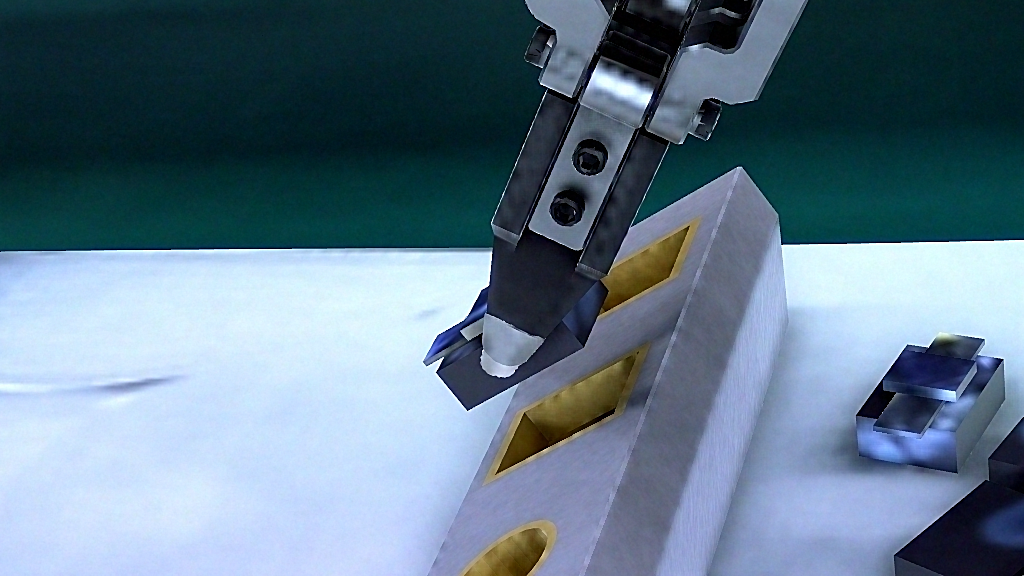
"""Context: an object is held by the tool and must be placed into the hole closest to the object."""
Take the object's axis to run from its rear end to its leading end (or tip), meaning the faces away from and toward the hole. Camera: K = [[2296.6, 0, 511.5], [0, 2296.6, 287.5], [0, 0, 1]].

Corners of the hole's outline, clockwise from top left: [524, 412], [639, 351], [613, 413], [495, 475]
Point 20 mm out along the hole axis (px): [498, 328]
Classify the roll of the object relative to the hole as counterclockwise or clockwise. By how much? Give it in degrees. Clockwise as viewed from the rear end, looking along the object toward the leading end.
1 degree counterclockwise
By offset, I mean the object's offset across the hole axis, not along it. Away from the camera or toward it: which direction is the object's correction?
Away from the camera.
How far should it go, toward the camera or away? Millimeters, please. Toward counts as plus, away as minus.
-4.3 mm
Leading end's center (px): [538, 350]
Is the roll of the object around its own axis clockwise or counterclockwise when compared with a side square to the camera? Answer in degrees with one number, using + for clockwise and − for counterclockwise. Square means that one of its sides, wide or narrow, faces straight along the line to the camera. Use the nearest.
31
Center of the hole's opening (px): [567, 412]
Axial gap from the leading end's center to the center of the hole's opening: 13.6 mm
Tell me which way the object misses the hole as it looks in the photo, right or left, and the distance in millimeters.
Right, 3.0 millimeters
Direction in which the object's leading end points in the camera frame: [0.60, 0.75, 0.26]
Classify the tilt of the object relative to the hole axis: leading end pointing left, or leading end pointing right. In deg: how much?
0 degrees
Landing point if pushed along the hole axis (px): [585, 408]
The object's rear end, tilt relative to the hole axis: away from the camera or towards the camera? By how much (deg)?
0 degrees
